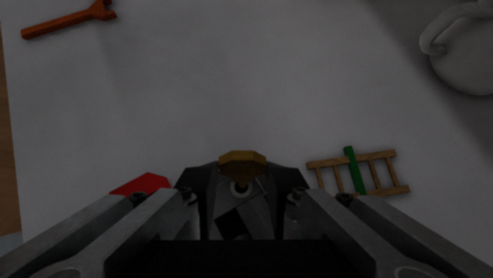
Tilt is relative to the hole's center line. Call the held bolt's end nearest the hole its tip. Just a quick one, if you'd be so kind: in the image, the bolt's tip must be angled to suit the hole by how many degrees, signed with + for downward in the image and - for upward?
-10°
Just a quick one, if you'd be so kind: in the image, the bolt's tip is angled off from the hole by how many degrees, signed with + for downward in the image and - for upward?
+10°
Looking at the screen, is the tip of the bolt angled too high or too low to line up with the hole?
Too low
